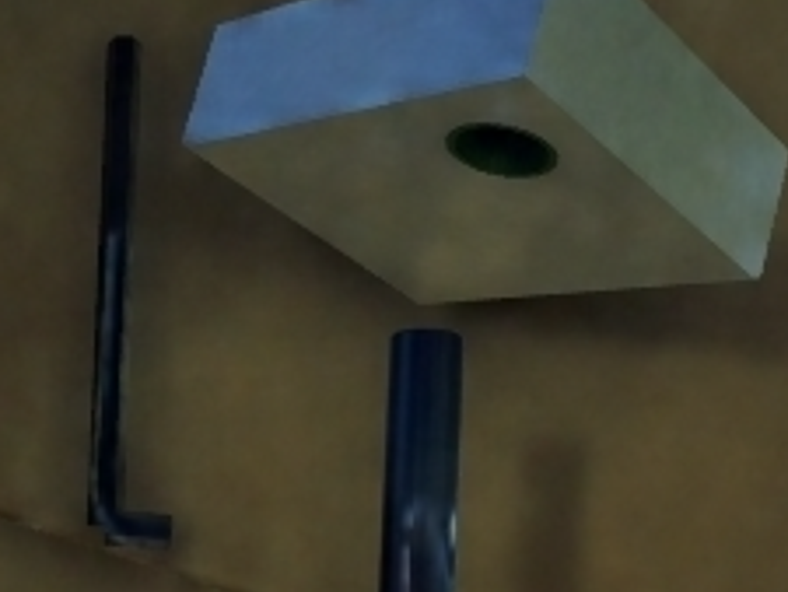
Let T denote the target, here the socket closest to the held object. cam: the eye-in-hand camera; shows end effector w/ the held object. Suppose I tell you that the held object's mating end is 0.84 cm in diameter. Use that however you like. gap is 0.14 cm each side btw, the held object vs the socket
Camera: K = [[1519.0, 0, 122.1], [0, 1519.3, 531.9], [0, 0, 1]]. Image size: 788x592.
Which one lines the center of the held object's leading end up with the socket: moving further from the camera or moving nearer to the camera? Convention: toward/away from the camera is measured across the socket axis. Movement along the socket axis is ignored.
Nearer
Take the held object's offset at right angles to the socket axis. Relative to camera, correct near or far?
Near
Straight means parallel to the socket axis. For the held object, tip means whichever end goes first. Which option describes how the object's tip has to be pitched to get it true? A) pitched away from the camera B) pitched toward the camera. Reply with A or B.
A
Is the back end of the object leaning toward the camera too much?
No
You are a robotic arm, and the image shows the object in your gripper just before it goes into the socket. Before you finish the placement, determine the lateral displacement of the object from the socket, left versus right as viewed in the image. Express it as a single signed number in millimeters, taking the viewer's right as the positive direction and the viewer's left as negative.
-3 mm
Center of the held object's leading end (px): [427, 335]
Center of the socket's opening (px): [501, 151]
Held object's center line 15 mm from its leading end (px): [421, 465]
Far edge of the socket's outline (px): [495, 171]
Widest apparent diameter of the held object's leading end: 75 px
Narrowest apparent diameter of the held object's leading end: 17 px
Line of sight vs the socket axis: 64°
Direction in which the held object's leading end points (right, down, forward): [0.06, -0.99, 0.10]
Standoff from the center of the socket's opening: 23 mm
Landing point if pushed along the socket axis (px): [476, 152]
